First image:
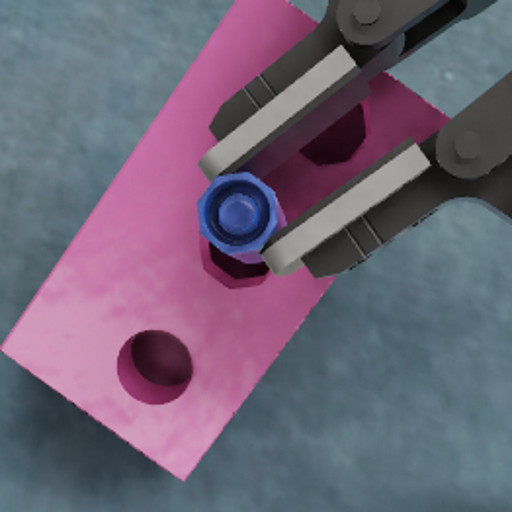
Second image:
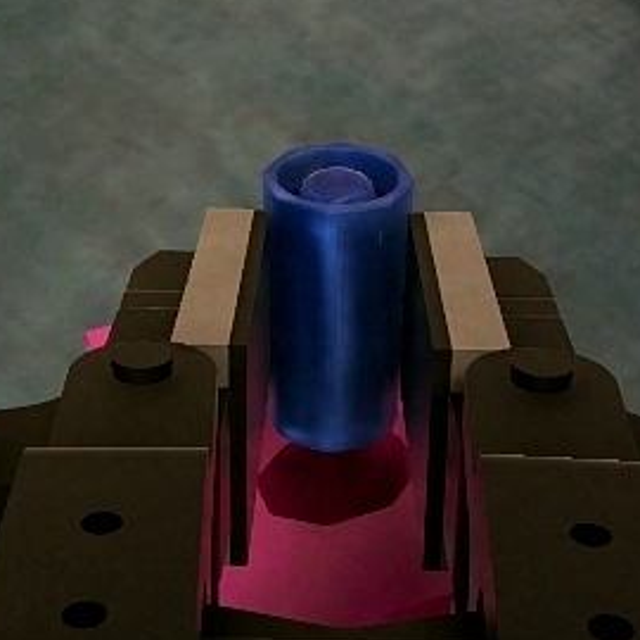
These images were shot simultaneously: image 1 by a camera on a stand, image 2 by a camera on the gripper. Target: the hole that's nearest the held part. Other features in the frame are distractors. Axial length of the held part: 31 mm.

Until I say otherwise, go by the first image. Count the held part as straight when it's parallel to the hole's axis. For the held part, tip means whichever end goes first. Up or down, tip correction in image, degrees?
Up 11°
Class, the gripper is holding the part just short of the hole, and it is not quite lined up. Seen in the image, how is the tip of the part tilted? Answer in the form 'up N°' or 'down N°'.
down 11°
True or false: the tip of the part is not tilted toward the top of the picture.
True
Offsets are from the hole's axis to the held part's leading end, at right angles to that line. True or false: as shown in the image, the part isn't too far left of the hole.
True
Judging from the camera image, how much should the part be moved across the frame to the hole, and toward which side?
4 mm toward the left
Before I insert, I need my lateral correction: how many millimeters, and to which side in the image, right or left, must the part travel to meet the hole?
4 mm, left
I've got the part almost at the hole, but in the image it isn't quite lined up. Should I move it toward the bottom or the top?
bottom
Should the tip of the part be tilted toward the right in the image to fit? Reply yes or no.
no
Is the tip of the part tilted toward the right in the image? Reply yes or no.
yes
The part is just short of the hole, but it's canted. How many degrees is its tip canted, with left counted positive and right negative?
-3°
